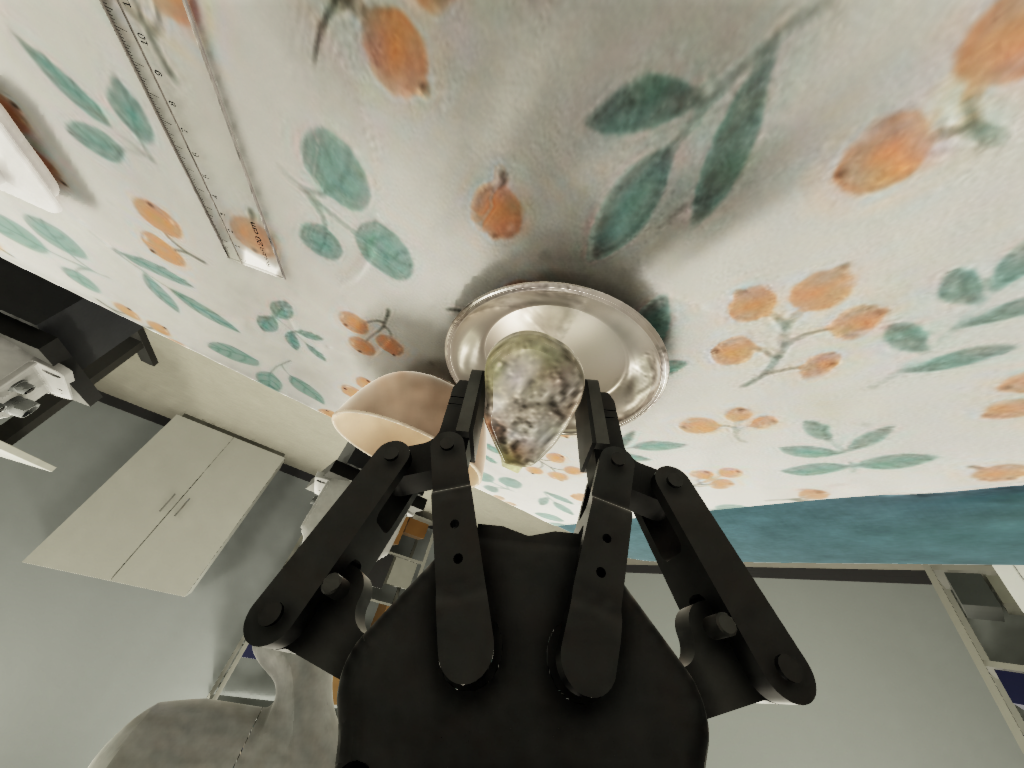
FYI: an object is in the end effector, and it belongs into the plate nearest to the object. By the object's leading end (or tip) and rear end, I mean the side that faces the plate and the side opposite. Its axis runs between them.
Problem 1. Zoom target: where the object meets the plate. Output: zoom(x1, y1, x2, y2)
zoom(230, 0, 830, 600)
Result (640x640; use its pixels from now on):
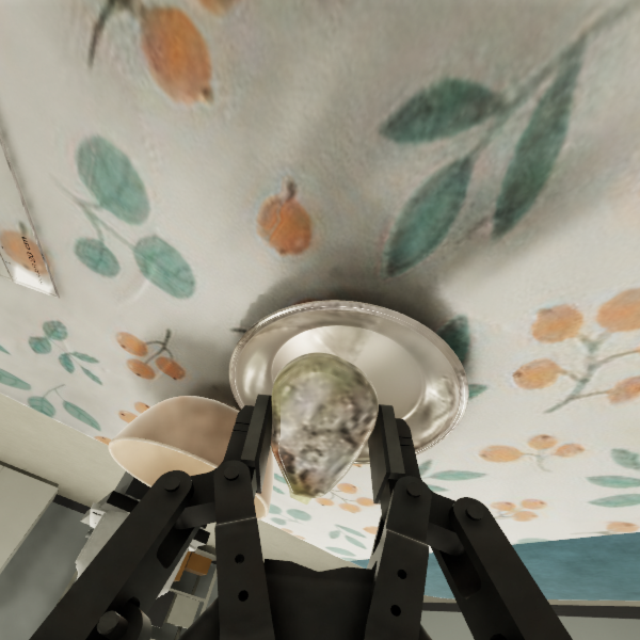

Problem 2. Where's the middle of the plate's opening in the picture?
(339, 404)

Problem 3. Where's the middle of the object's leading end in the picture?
(320, 429)

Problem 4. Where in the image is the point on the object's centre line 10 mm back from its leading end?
(320, 443)

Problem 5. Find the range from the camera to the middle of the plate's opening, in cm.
20.5 cm

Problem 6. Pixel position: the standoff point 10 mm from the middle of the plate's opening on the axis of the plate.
(337, 417)

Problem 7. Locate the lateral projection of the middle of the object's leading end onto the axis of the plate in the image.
(329, 462)

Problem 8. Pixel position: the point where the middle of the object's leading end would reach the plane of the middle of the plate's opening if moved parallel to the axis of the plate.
(333, 368)

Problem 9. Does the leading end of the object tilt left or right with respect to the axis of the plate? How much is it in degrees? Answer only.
left, 7°

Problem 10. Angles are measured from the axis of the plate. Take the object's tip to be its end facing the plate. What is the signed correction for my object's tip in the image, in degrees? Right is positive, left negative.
7°

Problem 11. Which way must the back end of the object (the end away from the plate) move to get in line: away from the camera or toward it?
Away from the camera

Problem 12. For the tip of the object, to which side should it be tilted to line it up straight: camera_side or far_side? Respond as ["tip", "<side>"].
["tip", "camera_side"]

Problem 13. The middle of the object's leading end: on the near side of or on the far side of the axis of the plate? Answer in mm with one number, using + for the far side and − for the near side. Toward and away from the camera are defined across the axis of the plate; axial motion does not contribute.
-29

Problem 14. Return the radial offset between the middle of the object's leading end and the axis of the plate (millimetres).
30 mm
